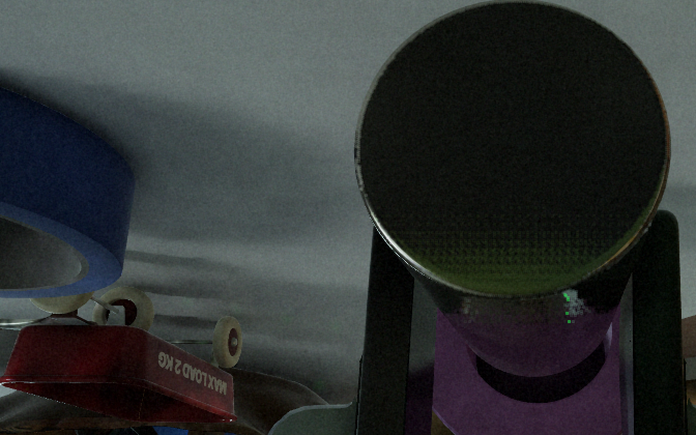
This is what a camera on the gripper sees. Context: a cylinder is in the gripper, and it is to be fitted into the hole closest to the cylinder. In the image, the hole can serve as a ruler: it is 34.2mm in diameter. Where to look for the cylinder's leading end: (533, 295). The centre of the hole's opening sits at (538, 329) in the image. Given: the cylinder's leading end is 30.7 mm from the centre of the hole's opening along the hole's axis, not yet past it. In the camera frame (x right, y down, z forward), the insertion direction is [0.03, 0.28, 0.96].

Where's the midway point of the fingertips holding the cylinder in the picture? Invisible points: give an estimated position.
(526, 230)

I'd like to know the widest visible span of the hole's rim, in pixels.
148 px

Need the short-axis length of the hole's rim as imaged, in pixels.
142 px

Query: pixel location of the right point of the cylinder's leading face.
(615, 294)

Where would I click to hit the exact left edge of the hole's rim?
(464, 329)

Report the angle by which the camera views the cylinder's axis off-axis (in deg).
11°

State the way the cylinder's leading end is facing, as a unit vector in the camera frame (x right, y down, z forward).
[0.03, 0.19, 0.98]

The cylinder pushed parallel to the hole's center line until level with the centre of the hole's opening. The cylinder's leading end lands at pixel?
(537, 331)

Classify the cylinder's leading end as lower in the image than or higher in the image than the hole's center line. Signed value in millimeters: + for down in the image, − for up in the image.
1

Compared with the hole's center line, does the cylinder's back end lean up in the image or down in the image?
down

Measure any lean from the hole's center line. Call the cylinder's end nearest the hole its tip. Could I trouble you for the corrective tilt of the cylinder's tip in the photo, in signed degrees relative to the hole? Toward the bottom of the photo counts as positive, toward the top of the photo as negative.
+5°
